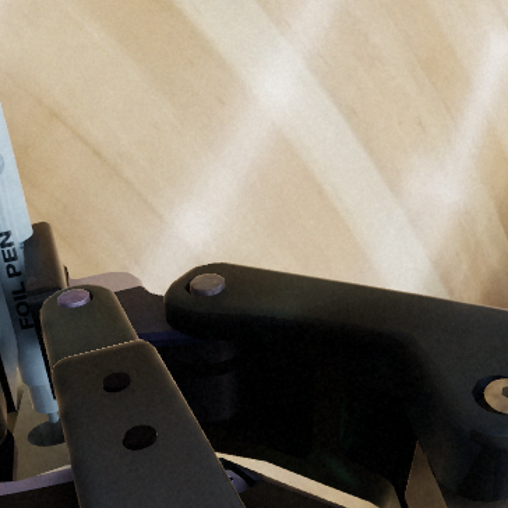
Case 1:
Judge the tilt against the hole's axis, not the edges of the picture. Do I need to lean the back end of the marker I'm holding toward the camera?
No.
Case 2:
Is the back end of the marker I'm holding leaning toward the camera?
Yes.
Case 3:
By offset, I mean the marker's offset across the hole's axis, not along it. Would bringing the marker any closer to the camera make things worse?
Yes
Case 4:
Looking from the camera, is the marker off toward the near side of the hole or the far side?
Near side
